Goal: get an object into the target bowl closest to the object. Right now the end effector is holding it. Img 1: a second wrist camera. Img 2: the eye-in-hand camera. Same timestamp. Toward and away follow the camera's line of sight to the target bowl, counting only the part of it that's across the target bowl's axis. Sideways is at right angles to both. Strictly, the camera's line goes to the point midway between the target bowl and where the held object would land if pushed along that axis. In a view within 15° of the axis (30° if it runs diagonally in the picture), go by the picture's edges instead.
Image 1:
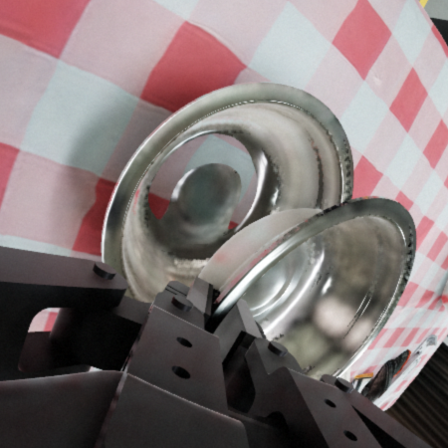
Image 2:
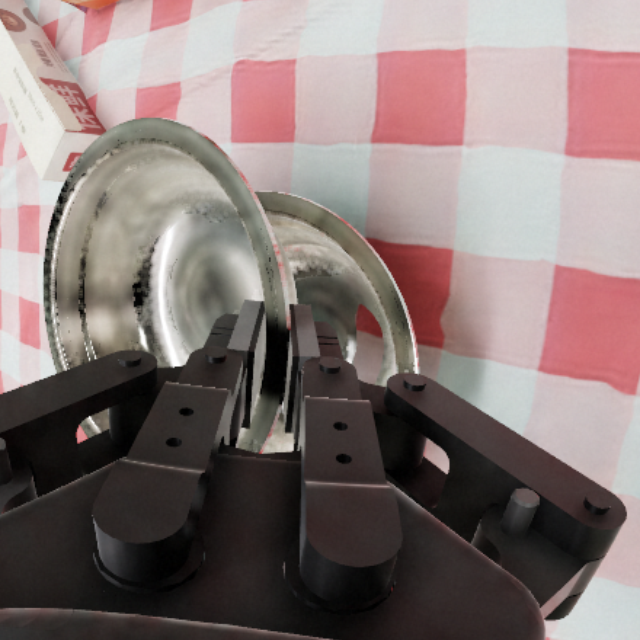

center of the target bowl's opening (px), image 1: (248, 233)
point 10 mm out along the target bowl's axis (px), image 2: (243, 366)
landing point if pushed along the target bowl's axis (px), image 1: (254, 277)
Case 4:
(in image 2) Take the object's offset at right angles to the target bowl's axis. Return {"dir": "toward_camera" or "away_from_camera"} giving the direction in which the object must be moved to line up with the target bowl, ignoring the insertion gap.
{"dir": "toward_camera"}
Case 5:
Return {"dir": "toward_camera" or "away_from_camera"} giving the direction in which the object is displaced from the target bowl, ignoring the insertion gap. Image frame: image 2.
{"dir": "away_from_camera"}
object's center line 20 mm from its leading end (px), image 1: (283, 306)
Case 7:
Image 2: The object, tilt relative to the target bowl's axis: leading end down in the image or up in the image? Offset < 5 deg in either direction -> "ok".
ok
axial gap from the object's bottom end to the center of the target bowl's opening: 4 mm
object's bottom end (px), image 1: (259, 281)
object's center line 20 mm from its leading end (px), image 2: (182, 307)
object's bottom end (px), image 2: (219, 301)
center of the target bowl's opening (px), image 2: (259, 361)
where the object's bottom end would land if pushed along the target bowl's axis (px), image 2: (226, 300)
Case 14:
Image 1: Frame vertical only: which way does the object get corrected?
Toward the top
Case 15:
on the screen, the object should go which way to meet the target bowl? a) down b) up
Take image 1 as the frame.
b
